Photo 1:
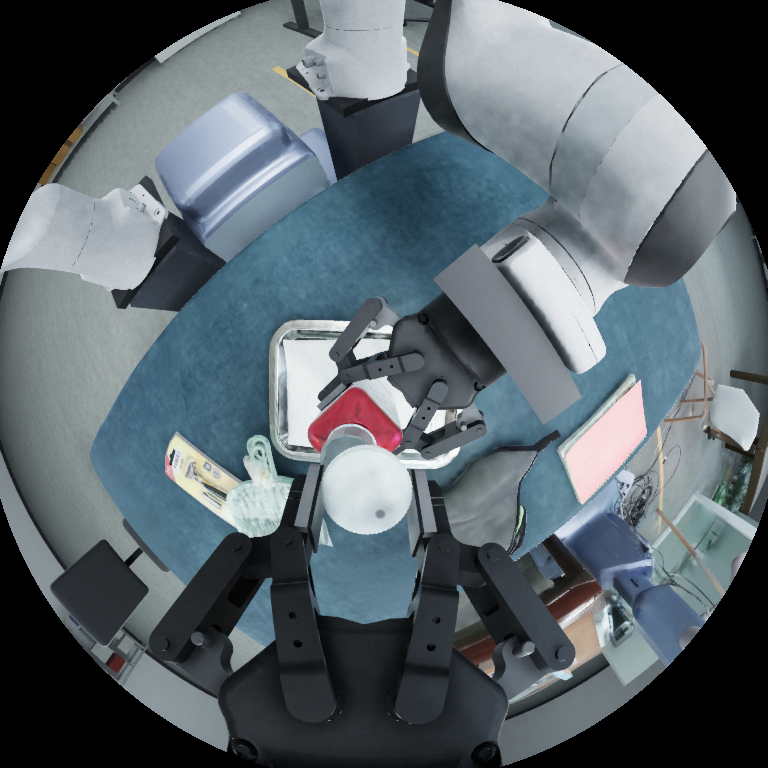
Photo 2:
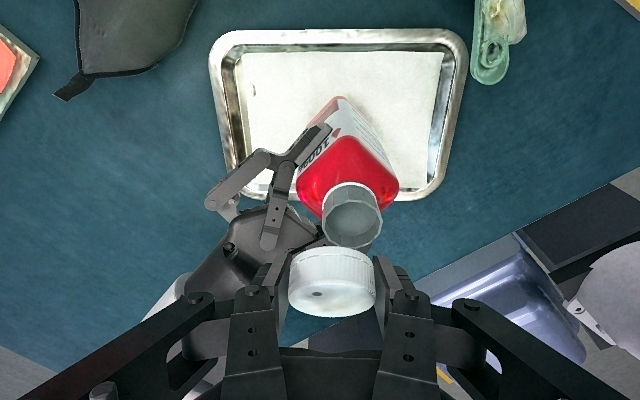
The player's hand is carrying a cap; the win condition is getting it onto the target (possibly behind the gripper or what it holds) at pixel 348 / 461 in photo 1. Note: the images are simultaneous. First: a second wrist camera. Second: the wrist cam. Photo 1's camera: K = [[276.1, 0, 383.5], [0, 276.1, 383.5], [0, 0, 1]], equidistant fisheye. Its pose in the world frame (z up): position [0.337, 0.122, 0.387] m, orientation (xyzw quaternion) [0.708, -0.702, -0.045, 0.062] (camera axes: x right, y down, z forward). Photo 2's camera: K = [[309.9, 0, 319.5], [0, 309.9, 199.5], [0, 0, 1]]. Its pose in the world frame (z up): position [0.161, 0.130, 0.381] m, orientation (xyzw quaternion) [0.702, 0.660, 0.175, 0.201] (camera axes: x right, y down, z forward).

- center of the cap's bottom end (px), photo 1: (366, 485)
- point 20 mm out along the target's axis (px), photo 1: (344, 476)
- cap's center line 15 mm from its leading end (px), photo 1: (366, 491)
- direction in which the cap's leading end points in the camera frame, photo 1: [-0.05, 0.18, 0.98]
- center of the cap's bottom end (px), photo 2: (331, 267)
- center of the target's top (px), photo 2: (352, 225)
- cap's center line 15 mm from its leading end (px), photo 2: (331, 296)
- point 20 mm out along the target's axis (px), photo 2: (354, 247)
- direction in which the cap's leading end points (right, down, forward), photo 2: [0.02, -0.76, 0.65]
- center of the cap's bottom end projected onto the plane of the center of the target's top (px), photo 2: (330, 228)
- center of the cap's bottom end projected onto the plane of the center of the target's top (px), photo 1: (368, 458)

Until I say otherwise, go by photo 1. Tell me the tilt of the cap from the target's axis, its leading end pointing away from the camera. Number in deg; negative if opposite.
19

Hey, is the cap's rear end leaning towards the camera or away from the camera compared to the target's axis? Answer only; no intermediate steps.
towards

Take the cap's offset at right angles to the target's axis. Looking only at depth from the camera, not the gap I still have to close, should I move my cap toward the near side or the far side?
Toward the far side.

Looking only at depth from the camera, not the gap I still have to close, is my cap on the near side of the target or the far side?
It's on the near side.

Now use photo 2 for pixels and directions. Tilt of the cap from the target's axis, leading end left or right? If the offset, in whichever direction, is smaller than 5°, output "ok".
ok
